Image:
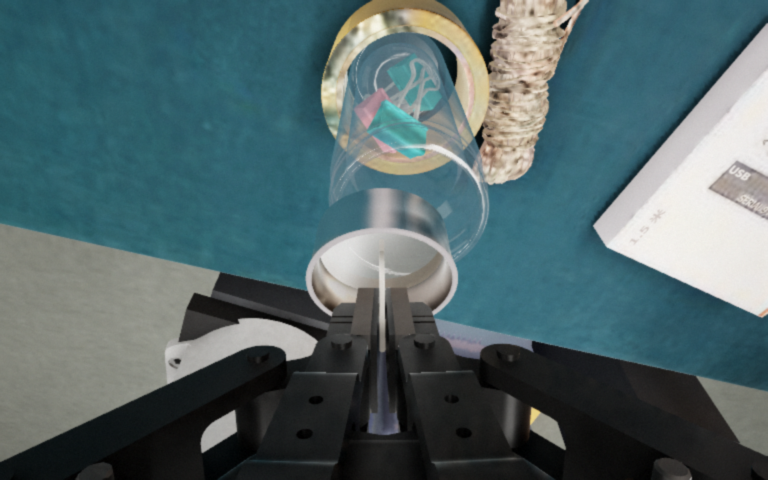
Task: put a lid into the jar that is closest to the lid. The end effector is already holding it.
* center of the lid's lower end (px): (381, 239)
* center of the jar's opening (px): (409, 215)
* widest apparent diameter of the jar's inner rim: 142 px
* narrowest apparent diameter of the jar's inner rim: 121 px
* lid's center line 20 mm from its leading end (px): (382, 280)
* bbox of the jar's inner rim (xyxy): [338, 149, 480, 271]
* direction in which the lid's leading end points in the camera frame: [-0.01, -0.70, 0.72]
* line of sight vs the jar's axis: 31.8°
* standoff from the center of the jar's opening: 13 mm
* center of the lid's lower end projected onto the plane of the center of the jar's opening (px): (381, 220)

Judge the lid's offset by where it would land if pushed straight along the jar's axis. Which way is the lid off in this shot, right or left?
It's off to the left.

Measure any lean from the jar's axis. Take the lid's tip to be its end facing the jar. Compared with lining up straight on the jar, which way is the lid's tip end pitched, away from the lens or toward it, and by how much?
Toward the lens, 9.7°

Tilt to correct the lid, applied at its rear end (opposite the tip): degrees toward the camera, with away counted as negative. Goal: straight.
9.7°

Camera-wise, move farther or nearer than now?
Nearer

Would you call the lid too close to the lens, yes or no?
No
